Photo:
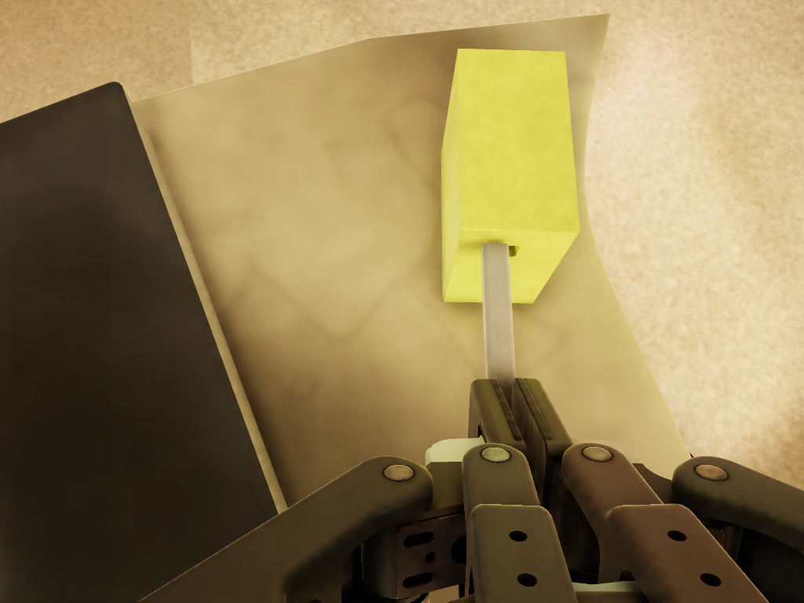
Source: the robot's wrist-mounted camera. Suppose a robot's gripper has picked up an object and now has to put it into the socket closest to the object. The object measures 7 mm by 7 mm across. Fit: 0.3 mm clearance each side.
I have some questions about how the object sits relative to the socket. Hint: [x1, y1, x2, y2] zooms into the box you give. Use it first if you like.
[420, 210, 570, 360]
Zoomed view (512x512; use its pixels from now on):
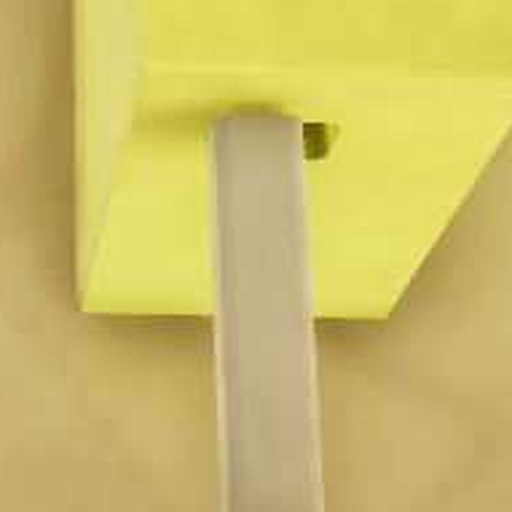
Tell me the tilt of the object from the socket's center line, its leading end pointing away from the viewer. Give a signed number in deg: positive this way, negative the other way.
1
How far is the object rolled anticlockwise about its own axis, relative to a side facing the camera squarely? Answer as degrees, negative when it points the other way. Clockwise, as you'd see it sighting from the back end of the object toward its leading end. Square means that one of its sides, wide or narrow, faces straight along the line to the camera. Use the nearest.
-9
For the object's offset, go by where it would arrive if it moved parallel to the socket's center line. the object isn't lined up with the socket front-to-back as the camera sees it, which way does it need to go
back, away from the camera
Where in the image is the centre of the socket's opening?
(288, 141)
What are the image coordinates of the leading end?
(253, 133)
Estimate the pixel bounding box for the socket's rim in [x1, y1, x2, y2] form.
[234, 121, 344, 160]
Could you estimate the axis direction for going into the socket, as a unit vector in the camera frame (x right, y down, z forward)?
[0.01, -0.94, 0.33]
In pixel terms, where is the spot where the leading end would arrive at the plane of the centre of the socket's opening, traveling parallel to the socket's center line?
(253, 116)
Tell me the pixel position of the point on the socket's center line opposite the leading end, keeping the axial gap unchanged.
(288, 157)
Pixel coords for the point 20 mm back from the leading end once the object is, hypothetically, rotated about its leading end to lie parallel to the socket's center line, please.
(263, 370)
